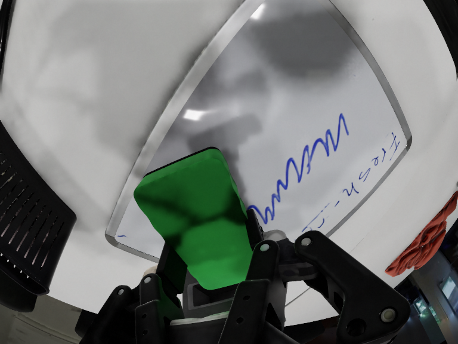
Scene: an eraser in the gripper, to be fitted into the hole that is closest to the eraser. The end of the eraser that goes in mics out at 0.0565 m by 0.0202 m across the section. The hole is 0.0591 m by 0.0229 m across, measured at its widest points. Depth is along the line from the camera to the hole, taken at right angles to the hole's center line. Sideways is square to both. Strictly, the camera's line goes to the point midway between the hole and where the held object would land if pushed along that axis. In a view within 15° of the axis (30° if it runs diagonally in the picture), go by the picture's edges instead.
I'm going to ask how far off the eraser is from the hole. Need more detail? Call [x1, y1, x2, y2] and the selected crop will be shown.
[80, 74, 350, 344]
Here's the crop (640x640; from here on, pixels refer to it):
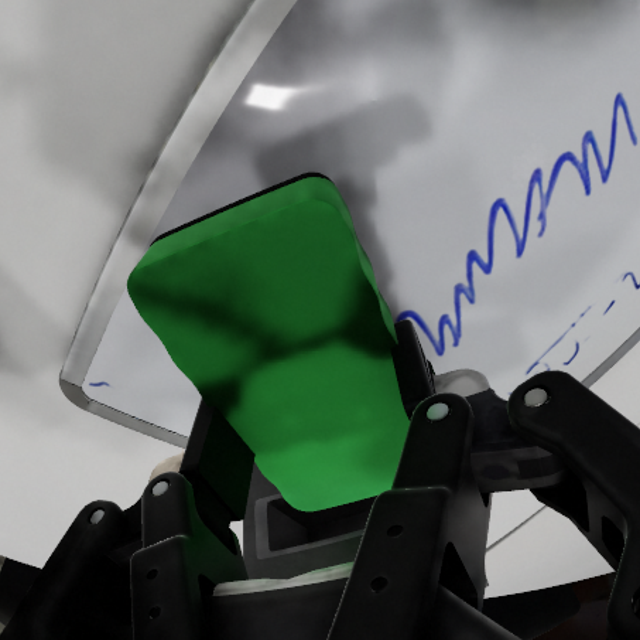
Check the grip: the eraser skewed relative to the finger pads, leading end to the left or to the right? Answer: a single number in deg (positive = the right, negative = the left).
0
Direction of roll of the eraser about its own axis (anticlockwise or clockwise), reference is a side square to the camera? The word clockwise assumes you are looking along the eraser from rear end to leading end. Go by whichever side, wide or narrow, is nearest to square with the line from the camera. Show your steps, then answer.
Across its leading end, its midline runs from (307, 493) to (438, 454)
Square to the camera, that would run from (311, 510) to (430, 437)
So it's rolled about 20° clockwise
=> Clockwise
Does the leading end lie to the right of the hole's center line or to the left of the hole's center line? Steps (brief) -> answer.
Leading end at (371, 475), hole at (335, 508)
Gap along the axis ≈ 9.9 mm
Pushed straight in, it lands at (381, 485)
Its miss has a component of 48.0 px to the right
Scale that way ≈ 2.66 px/mm
Offset = 48.0 / 2.66 = 18.0 mm
=> Right
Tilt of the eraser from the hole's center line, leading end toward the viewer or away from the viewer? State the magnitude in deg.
4° toward
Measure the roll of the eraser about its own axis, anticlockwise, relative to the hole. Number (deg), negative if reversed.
0
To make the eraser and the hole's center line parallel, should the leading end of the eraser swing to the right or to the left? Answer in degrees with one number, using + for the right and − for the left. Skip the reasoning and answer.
8
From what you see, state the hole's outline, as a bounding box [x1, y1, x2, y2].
[266, 459, 416, 552]
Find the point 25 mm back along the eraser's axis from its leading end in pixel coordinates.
(344, 434)
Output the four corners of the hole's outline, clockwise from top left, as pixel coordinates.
(266, 501), (403, 459), (416, 512), (268, 552)
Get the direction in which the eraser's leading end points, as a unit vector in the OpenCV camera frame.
[0.36, 0.84, 0.41]
